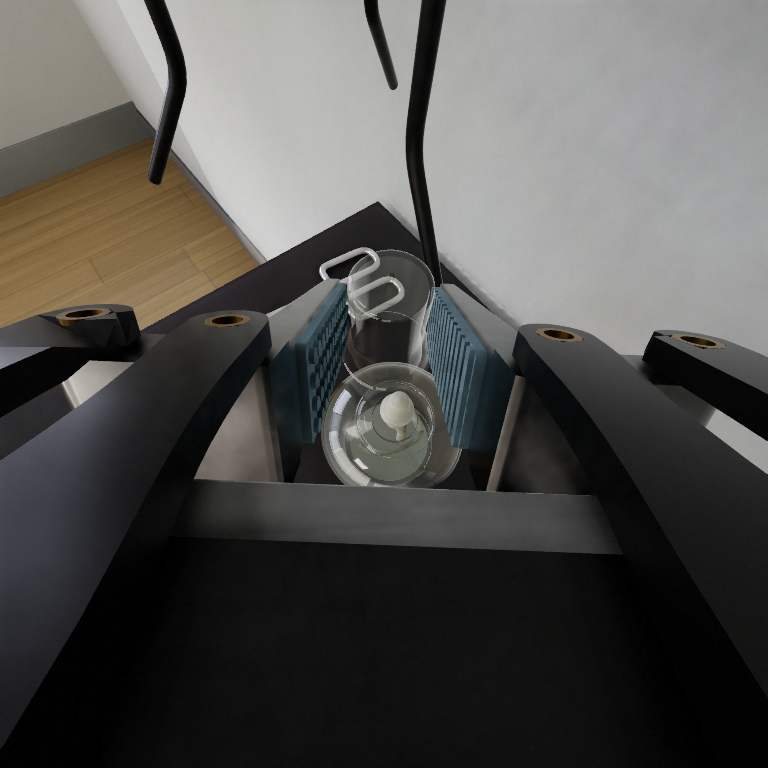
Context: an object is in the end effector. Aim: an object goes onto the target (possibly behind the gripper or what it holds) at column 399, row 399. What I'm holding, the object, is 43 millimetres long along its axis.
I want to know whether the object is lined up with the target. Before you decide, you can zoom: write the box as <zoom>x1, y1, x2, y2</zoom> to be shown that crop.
<zoom>340, 300, 480, 440</zoom>
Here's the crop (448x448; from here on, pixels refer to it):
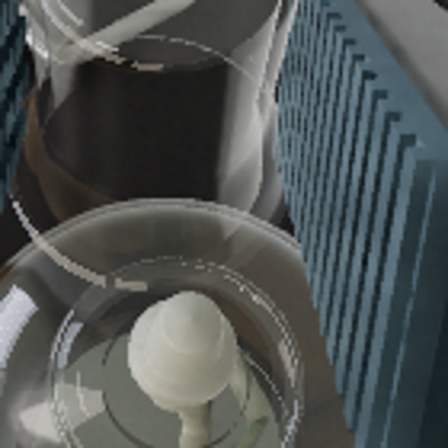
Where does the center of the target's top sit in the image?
(191, 319)
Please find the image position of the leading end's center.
(150, 161)
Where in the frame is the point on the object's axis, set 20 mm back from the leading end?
(155, 71)
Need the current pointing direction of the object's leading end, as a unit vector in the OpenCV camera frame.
[-0.02, 0.36, 0.93]
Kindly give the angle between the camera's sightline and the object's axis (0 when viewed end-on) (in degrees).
27 degrees
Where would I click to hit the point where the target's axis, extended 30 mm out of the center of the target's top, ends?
(211, 244)
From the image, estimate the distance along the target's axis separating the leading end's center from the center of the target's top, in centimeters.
3.52 cm
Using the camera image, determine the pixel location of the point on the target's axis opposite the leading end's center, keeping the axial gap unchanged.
(215, 227)
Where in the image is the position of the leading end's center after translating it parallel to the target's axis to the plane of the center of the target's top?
(140, 264)
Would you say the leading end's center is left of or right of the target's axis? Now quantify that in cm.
Left, 0.90 cm
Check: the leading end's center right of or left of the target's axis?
Left
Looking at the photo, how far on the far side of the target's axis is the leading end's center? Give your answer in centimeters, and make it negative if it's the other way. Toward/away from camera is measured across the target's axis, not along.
0.72
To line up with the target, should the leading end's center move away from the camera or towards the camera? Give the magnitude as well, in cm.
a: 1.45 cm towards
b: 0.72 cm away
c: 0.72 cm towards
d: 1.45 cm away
c
